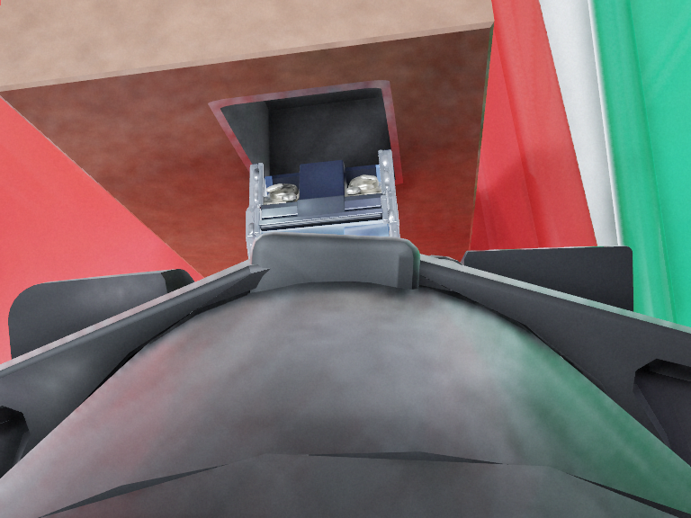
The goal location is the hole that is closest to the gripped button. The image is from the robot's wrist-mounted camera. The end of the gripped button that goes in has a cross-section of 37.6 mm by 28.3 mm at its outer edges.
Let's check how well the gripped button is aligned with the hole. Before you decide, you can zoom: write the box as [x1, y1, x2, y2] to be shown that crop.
[90, 0, 420, 330]
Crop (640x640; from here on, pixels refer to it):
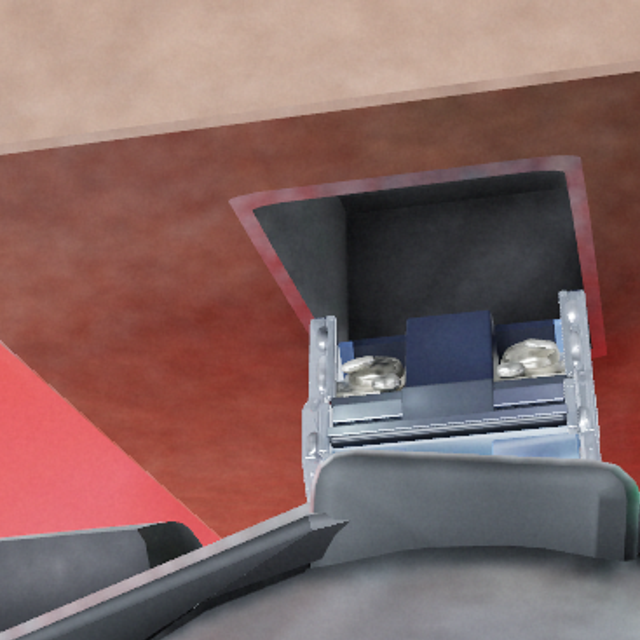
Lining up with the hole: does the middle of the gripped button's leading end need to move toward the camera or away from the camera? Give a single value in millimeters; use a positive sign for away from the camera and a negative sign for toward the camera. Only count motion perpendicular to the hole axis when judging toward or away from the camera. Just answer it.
-10
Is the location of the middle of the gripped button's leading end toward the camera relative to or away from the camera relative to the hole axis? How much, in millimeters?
10 mm away
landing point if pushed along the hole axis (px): [462, 330]
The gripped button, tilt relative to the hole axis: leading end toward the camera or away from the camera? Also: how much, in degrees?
4° away
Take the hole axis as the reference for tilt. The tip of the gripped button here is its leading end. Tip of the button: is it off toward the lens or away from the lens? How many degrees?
Away from the lens, 4°
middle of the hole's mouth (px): [441, 287]
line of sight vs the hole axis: 61°
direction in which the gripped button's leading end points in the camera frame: [-0.06, -0.92, 0.39]
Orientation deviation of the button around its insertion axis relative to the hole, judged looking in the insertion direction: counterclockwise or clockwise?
clockwise
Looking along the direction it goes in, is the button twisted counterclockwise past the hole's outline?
No.
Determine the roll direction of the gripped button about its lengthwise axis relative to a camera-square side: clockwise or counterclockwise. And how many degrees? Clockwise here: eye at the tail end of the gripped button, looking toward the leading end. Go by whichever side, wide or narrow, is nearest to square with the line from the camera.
6° counterclockwise
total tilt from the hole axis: 4°
